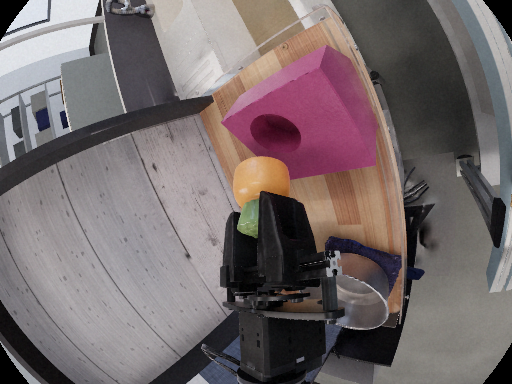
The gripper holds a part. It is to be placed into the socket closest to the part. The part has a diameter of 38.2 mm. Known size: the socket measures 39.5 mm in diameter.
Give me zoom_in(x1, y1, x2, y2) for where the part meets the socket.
zoom_in(200, 70, 350, 220)
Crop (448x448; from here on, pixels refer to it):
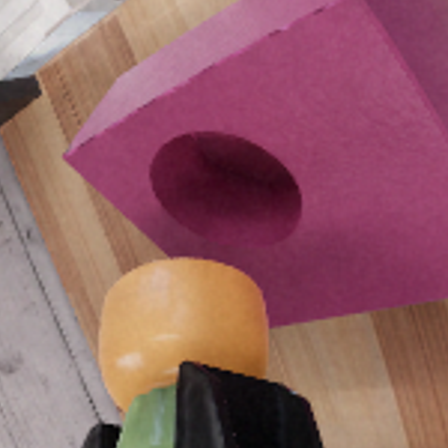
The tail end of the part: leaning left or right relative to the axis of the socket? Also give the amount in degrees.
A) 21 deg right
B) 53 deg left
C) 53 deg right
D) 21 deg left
A
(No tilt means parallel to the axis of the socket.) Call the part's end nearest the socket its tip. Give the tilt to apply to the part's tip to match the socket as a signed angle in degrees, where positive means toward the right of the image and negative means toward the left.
+21°
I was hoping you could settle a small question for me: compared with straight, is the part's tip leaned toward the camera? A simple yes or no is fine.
No
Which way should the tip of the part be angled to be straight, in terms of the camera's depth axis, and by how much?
Toward the camera, 5°
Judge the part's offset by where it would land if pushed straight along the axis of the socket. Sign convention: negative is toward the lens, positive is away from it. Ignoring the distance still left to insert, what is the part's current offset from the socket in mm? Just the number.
9
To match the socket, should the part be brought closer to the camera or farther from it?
Closer
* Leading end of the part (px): (183, 305)
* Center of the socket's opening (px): (223, 193)
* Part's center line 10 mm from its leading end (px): (183, 342)
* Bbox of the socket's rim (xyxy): [149, 131, 302, 247]
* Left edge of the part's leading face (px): (102, 295)
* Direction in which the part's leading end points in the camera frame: [-0.01, -0.89, 0.46]
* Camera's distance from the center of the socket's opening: 15.2 cm
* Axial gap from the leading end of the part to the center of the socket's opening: 28 mm
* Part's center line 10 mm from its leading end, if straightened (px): (167, 340)
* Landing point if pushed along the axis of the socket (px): (220, 218)
